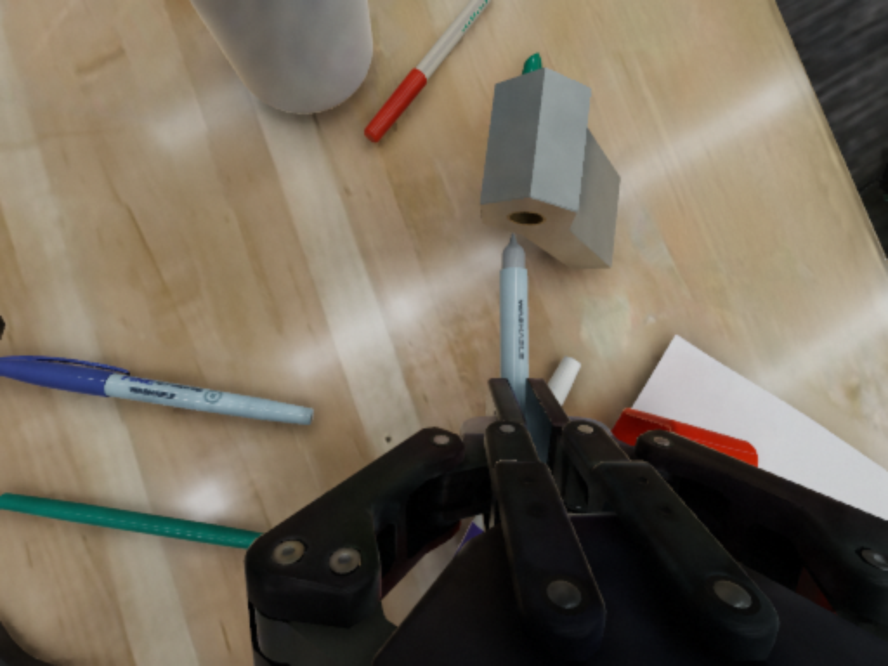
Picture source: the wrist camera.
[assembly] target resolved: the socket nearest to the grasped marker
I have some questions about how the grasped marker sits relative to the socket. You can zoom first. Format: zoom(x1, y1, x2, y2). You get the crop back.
zoom(410, 160, 590, 340)
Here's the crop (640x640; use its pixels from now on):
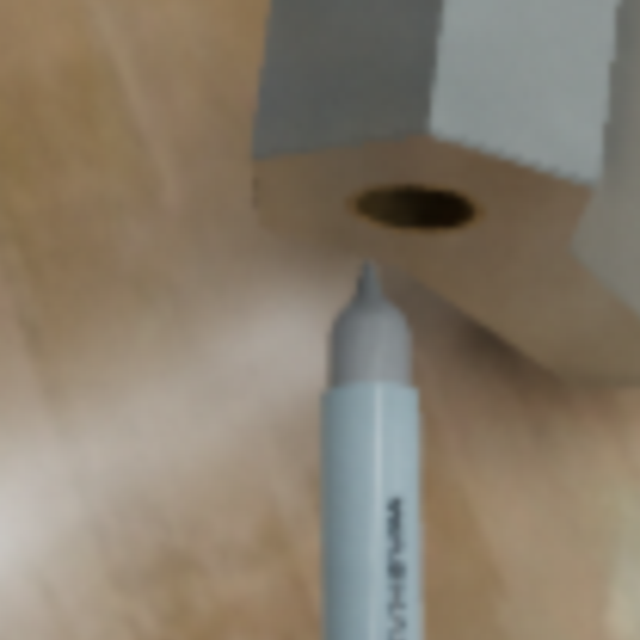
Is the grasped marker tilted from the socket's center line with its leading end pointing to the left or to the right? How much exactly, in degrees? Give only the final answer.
7 degrees left
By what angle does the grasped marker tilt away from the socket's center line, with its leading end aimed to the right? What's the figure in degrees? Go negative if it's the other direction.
-7
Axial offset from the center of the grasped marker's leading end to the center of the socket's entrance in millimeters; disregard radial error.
4 mm
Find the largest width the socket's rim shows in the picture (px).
120
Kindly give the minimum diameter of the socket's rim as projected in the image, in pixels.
43
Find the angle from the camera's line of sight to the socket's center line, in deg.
70
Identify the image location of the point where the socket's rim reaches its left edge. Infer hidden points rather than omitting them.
(356, 204)
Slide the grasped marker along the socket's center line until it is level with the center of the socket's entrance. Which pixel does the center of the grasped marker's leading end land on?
(372, 226)
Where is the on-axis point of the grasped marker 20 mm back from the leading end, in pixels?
(368, 443)
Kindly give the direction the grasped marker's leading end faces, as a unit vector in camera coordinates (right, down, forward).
[0.01, -0.99, 0.12]
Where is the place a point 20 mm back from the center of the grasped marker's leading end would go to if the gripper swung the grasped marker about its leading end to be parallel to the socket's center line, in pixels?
(346, 443)
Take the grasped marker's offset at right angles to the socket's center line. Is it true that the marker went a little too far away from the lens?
Yes
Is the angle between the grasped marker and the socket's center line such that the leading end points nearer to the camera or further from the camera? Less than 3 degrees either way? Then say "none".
none
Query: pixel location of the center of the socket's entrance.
(415, 209)
